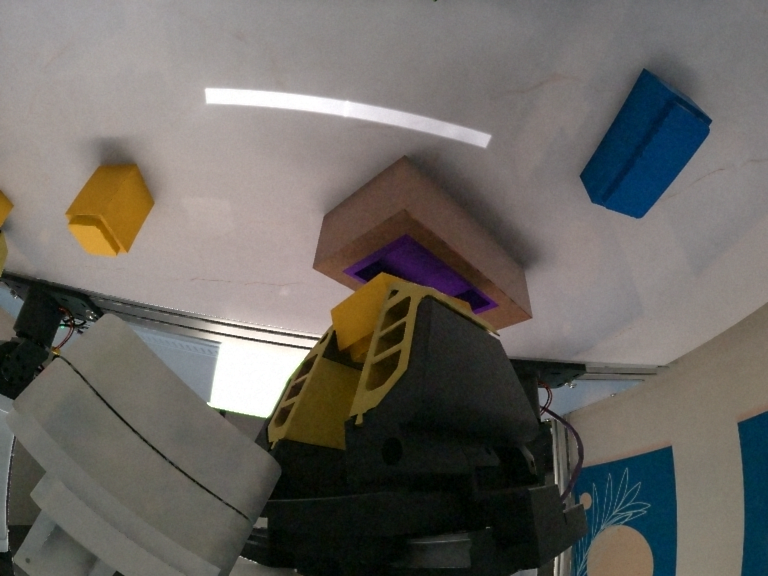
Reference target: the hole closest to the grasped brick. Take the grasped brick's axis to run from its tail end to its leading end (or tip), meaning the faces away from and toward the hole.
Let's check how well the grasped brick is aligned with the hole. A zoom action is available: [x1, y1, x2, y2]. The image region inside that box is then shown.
[220, 110, 590, 480]
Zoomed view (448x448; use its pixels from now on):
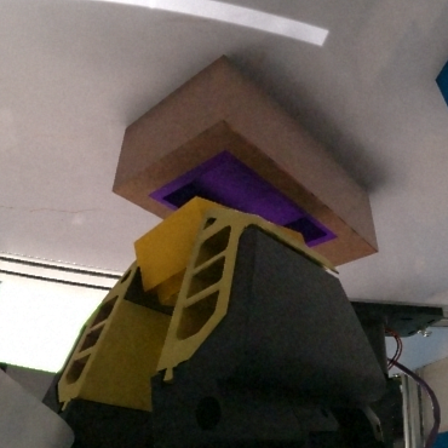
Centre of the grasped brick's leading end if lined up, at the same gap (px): [251, 250]
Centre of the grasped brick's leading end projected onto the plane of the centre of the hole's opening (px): [226, 203]
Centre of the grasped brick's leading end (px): [225, 237]

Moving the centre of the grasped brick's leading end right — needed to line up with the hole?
Yes

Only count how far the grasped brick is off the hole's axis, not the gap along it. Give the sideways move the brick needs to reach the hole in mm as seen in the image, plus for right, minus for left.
+10.1 mm

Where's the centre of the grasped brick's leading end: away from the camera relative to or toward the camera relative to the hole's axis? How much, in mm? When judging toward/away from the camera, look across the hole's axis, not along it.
Toward, 10.5 mm
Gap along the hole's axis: 15.3 mm
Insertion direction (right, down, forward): [0.05, -0.85, 0.53]

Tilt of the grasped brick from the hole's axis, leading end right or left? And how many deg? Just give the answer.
Left, 16°

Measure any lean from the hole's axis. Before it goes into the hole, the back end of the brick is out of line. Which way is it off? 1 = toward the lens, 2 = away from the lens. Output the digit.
2

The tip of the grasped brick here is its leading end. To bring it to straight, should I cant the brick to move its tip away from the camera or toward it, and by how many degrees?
Tip away from the camera, 4°

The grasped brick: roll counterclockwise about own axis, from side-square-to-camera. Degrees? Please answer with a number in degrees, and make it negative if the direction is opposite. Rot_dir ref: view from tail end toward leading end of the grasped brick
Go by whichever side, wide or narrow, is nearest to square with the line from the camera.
+35
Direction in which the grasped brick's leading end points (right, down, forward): [-0.22, -0.85, 0.48]
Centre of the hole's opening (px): [251, 217]
